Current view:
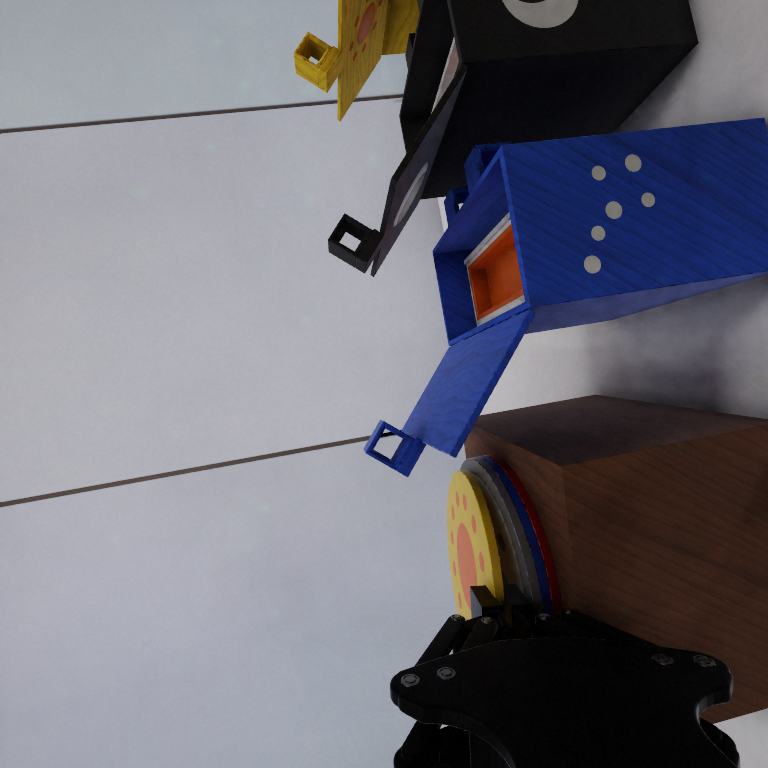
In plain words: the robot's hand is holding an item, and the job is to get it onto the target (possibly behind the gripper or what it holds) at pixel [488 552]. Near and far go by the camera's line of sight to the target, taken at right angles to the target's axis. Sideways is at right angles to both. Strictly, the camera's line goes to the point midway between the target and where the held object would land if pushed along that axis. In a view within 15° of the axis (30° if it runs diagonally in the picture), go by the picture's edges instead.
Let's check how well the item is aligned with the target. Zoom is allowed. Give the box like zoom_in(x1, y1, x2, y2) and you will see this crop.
zoom_in(338, 338, 768, 768)
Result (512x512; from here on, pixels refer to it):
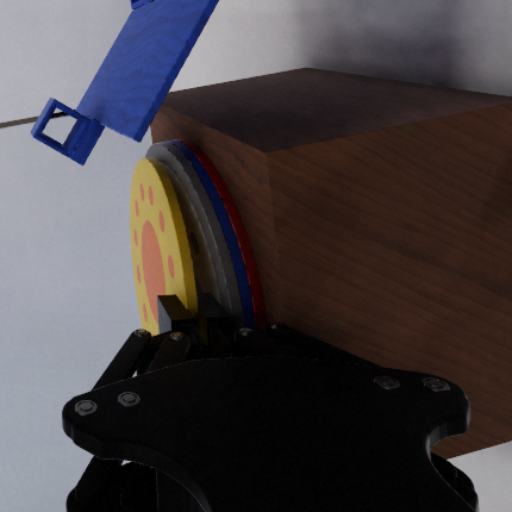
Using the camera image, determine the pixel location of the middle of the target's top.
(179, 255)
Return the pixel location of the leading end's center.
(162, 270)
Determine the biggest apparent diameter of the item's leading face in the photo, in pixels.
248
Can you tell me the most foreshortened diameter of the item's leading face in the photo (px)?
52
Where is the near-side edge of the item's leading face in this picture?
(193, 264)
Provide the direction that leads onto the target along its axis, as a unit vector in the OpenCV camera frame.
[0.98, -0.16, 0.12]
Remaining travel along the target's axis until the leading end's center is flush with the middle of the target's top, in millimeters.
7.5 mm
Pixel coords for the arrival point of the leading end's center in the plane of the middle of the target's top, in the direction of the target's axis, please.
(179, 266)
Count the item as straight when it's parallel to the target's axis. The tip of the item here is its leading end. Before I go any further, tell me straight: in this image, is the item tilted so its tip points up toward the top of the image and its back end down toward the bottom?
No
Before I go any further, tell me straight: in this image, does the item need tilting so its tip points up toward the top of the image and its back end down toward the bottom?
Yes
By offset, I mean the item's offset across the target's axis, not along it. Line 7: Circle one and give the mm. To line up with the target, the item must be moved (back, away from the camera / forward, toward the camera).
Forward, toward the camera, 5.1 mm
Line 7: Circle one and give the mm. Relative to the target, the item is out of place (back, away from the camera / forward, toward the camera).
Back, away from the camera, 5.1 mm
